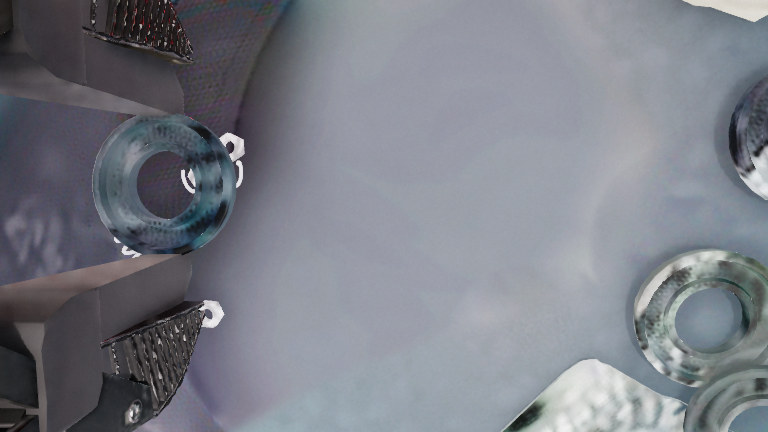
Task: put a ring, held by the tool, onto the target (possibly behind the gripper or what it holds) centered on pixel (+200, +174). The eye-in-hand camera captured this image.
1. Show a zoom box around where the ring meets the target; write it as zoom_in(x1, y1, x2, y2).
zoom_in(10, 60, 240, 290)
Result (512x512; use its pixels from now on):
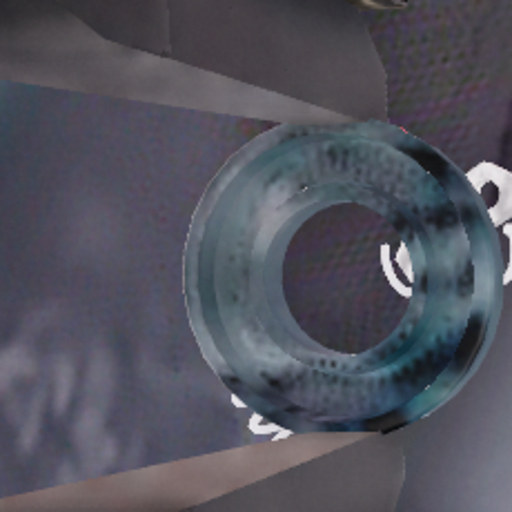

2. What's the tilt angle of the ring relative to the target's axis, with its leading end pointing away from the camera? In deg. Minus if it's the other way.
1

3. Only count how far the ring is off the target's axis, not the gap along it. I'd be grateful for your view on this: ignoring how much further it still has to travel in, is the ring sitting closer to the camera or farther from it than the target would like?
farther

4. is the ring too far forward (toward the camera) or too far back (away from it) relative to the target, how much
too far back, 8.6 mm
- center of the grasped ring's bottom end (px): (354, 278)
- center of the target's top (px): (424, 254)
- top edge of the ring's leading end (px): (347, 120)
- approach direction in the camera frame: [0.12, -0.08, 0.99]
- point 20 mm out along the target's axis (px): (361, 255)
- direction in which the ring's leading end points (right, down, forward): [0.10, -0.05, 0.99]
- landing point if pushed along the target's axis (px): (373, 277)
